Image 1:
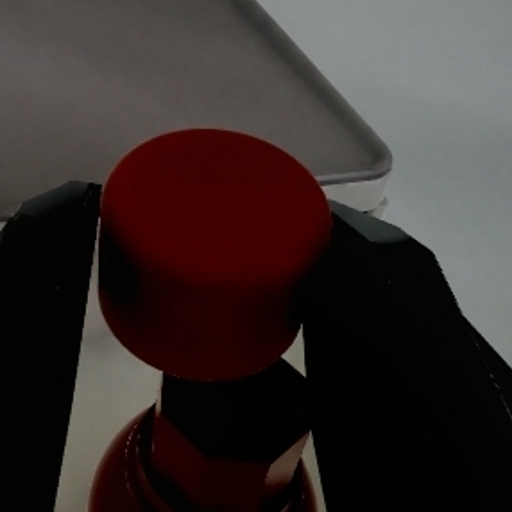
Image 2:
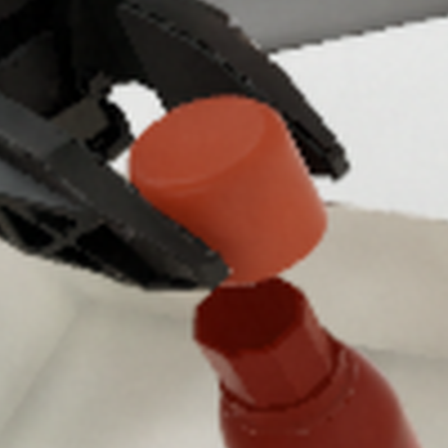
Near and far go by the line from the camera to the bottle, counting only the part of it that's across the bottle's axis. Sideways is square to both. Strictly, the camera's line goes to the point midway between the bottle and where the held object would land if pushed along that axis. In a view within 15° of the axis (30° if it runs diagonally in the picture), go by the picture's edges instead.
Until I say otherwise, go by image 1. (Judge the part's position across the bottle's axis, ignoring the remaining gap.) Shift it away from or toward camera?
Toward
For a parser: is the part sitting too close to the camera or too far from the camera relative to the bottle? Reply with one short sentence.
It is too far from the camera.
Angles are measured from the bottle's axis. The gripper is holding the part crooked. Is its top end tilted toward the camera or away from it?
toward
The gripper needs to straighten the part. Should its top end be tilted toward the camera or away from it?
away
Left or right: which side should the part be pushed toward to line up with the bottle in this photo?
right
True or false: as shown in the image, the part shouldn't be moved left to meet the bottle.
True
